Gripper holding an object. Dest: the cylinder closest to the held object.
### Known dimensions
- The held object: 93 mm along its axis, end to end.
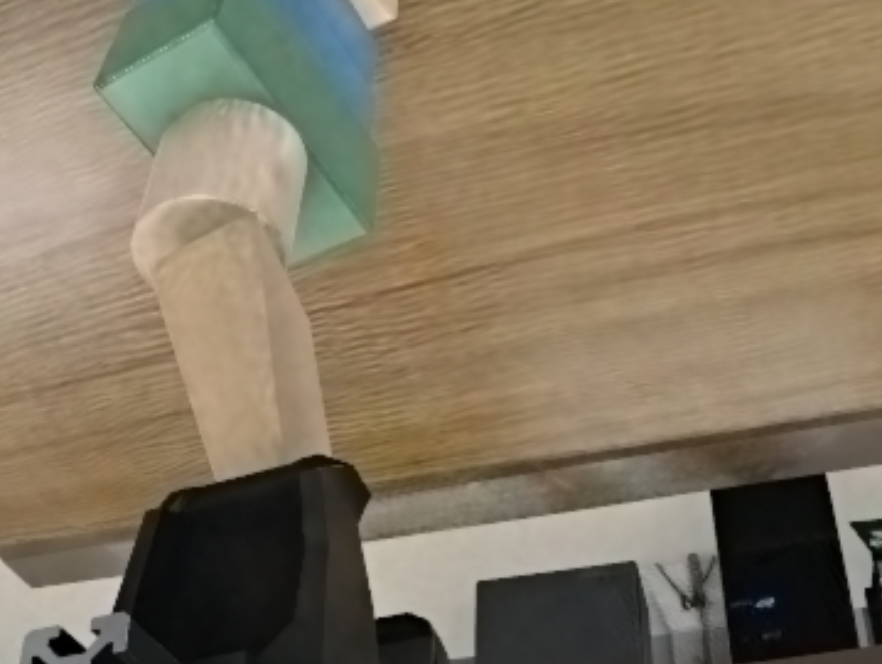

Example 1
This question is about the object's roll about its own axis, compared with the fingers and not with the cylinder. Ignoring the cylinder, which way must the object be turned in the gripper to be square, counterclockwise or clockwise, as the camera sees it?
It must be turned counterclockwise in the gripper.
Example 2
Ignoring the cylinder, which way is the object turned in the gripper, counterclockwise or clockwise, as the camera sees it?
It's turned clockwise in the gripper.
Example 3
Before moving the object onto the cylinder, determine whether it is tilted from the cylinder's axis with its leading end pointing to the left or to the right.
Left
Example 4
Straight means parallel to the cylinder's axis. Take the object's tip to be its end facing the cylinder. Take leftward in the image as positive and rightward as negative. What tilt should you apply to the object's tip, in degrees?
-15°
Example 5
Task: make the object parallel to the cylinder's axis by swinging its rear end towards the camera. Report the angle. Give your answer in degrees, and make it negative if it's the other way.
-11
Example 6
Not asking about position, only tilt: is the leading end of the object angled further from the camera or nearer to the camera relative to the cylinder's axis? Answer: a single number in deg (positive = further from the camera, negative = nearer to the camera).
11
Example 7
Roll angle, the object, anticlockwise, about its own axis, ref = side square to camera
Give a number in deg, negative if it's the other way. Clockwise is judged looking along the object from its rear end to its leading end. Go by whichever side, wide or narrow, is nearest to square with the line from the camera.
12
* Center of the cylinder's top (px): (208, 258)
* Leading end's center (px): (235, 288)
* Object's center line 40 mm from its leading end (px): (275, 443)
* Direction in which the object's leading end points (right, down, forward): [-0.22, -0.73, 0.65]
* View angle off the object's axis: 37°
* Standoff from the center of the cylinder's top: 7 mm
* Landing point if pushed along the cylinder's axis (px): (240, 261)
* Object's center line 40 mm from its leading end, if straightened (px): (199, 469)
